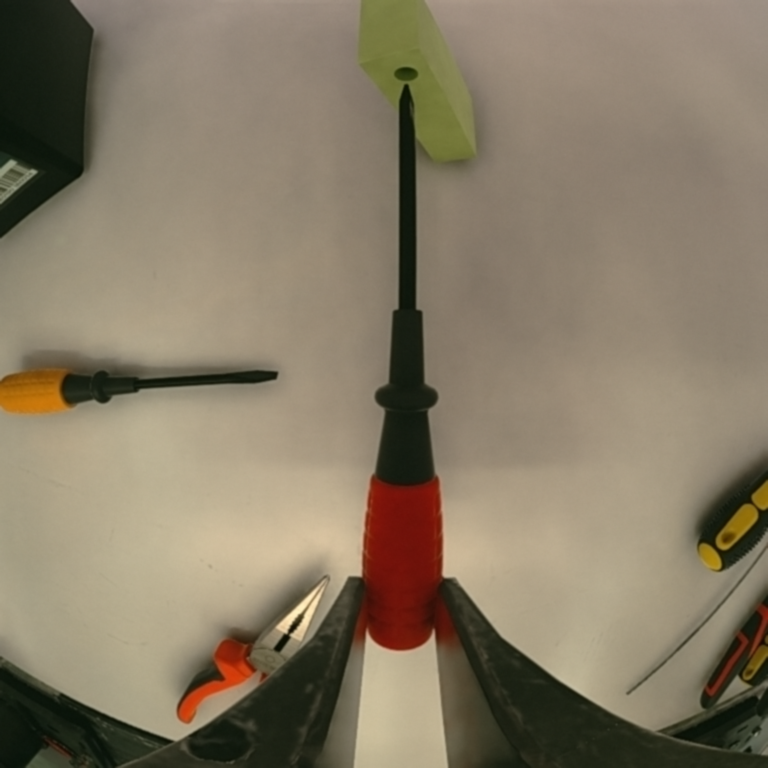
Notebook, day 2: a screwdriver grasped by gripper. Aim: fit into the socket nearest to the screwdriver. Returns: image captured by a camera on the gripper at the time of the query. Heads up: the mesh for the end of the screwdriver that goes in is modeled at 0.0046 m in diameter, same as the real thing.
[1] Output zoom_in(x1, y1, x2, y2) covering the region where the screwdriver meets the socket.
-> zoom_in(340, 50, 470, 180)
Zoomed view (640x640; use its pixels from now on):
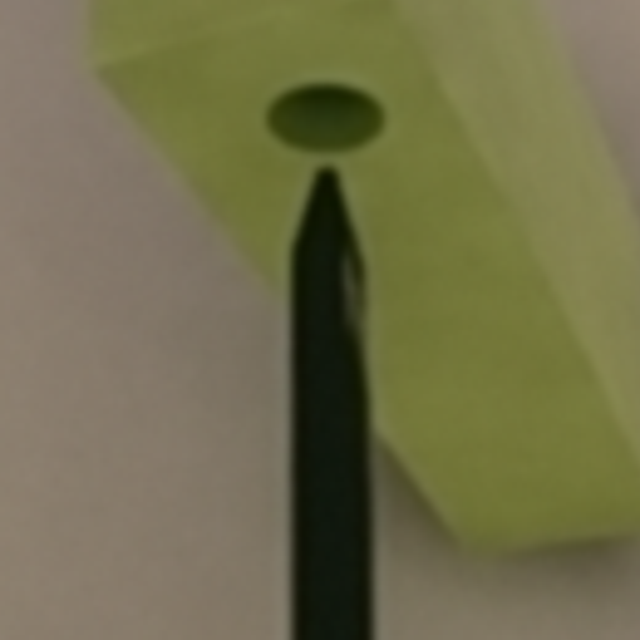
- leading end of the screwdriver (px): [327, 171]
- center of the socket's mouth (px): [325, 119]
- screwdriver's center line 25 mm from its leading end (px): [331, 535]
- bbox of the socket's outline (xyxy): [265, 83, 385, 153]
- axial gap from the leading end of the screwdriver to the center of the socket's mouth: 5.9 mm
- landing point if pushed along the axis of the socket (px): [325, 100]
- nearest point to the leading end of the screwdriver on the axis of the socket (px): [327, 190]
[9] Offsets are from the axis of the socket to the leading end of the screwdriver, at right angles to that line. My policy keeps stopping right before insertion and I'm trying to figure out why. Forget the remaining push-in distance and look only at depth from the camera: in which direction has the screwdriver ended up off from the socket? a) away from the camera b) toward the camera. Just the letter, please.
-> b
